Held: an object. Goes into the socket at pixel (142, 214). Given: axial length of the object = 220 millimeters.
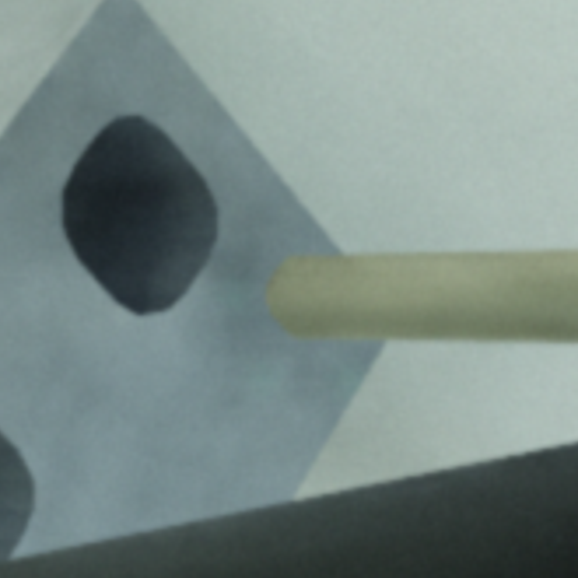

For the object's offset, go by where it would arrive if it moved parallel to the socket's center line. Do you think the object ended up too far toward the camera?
No
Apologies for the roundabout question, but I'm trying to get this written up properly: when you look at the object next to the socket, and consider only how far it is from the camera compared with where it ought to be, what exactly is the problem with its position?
It's too far from the camera
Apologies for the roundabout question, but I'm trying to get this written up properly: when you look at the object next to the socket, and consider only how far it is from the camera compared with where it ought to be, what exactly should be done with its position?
Move it closer to the camera
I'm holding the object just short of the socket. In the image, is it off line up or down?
down
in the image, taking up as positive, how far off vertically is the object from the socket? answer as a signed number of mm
-5.2 mm
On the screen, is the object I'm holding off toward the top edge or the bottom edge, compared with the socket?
bottom
